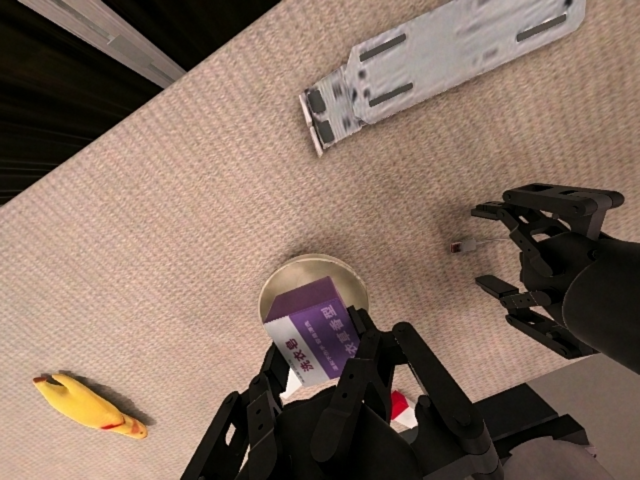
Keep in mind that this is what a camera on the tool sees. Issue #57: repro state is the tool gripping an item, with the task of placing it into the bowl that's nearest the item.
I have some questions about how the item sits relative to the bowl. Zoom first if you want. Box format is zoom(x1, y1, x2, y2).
zoom(190, 180, 430, 420)
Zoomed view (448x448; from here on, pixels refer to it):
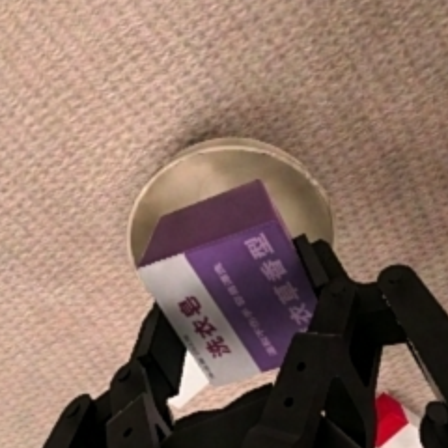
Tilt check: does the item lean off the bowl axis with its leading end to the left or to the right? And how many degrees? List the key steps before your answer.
Leading end at [237, 248]
30 mm back along its center line: [235, 289]
If it were straight, that would be at [238, 289]
The difference has a component of 2.2 px to the left
At about 2.16 px/mm, that's 2.2 / 2.16 = 1.0 mm
Its rear end leans asin(1.0 / 30) = 2° that way, so its leading end points to the right
=> 2° right
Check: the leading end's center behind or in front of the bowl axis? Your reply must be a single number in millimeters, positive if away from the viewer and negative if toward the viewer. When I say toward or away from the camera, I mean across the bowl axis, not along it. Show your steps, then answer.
Leading end at [237, 248], bowl at [232, 244]
Gap along the axis ≈ 9.8 mm
Pushed straight in, it lands at [237, 237]
Its miss has a component of 6.7 px toward the viewer
Scale that way ≈ 1.52 px/mm
Offset = 6.7 / 1.52 = 4.4 mm
=> -4.4
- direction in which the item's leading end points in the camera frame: [0.02, -0.27, 0.96]
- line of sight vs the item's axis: 36°
